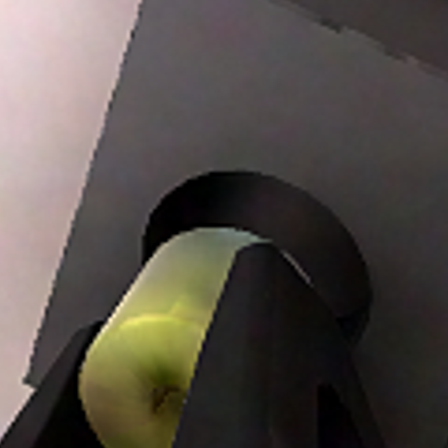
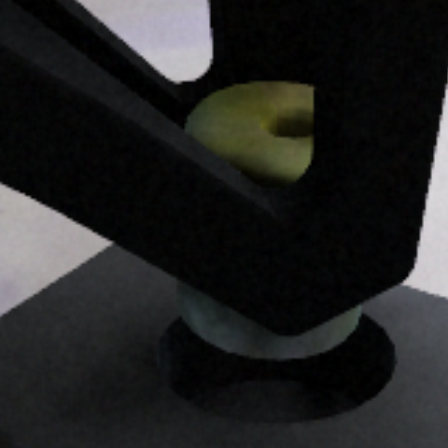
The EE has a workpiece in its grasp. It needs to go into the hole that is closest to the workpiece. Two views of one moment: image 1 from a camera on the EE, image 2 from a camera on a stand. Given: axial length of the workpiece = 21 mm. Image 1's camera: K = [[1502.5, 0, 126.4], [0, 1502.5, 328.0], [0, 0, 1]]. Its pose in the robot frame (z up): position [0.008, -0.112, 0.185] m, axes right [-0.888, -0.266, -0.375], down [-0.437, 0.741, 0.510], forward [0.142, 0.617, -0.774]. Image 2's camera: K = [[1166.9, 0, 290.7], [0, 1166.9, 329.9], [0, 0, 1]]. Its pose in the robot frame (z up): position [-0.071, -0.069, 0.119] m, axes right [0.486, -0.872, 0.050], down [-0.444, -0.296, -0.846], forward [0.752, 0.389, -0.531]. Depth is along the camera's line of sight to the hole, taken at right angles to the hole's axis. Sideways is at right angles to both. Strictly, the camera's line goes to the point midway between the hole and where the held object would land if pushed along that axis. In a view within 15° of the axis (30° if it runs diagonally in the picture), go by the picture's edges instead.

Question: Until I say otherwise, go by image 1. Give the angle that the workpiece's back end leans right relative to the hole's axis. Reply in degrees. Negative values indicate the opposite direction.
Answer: +1
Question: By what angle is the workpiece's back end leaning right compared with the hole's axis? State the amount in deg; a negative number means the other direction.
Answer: +1
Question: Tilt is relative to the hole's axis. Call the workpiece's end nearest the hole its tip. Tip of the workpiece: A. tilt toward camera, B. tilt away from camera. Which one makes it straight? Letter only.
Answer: A
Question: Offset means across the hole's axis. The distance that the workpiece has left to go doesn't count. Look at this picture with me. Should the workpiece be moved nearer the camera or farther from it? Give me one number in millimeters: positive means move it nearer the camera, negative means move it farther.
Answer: +1.6 mm
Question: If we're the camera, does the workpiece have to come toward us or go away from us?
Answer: toward us
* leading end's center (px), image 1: [229, 311]
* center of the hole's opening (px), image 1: [254, 277]
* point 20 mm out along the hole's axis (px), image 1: [191, 375]
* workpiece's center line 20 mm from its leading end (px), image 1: [175, 401]
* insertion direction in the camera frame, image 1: [0.37, -0.51, 0.77]
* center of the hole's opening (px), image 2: [276, 351]
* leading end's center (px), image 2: [268, 301]
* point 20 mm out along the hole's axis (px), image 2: [285, 182]
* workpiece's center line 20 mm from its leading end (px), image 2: [292, 132]
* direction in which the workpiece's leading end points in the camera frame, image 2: [-0.13, 0.79, 0.59]
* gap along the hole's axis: 5.5 mm
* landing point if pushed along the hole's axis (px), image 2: [266, 345]
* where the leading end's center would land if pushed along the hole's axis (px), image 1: [245, 286]
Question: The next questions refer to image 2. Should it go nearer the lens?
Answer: Yes
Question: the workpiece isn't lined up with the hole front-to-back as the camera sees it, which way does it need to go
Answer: forward, toward the camera
